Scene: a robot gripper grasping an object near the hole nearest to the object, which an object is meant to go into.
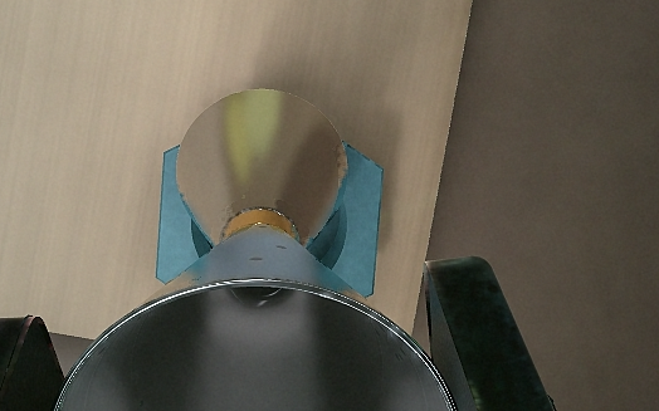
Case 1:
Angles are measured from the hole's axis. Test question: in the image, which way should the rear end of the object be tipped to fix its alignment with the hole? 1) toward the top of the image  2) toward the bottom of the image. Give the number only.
1

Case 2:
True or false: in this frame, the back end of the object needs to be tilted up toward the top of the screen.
True

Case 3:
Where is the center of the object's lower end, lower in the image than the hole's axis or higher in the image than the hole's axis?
Higher

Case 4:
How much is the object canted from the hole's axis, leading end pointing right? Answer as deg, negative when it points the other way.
-1
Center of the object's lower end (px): (261, 173)
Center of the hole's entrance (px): (268, 223)
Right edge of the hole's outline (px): (346, 223)
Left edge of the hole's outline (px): (190, 223)
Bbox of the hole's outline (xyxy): [191, 146, 346, 300]
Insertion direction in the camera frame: [0.01, -0.06, 1.00]
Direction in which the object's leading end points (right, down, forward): [-0.01, -0.27, 0.96]

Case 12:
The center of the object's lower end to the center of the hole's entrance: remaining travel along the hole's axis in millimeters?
Unclear from nearly end-on: probably 12 to 35 mm. A side view would settle it.
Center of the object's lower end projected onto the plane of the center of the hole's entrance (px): (264, 167)
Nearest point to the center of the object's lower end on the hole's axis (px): (267, 235)
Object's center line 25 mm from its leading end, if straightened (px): (258, 181)
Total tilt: 13 degrees
